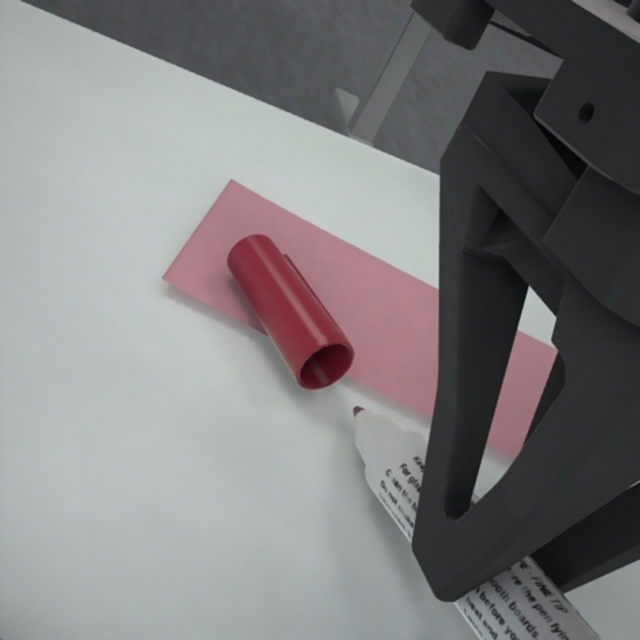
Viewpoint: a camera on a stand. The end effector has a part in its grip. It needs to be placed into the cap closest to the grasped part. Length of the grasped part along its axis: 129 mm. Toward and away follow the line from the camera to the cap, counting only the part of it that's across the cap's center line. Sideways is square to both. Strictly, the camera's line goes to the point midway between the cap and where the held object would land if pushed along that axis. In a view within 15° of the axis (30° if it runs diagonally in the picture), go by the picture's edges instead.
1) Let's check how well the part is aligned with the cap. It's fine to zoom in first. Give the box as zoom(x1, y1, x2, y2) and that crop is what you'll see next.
zoom(220, 300, 430, 510)
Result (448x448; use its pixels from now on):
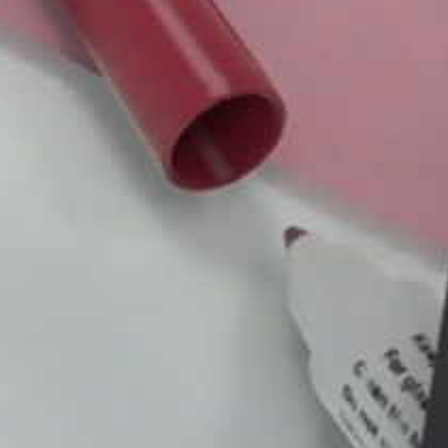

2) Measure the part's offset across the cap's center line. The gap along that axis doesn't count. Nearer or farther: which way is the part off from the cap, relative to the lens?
Farther

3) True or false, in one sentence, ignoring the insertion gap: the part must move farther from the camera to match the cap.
False, it must not move farther from the camera.

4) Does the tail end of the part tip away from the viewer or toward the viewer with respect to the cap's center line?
toward

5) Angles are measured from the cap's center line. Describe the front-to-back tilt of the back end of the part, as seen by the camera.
Leaning toward the camera
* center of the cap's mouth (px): (226, 141)
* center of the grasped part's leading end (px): (287, 228)
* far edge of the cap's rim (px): (246, 171)
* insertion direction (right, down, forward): [-0.45, -0.64, 0.62]
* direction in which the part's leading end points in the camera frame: [-0.36, -0.41, 0.84]
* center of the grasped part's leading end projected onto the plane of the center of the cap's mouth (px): (256, 182)
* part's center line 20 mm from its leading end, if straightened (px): (376, 359)
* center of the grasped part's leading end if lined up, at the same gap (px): (258, 189)
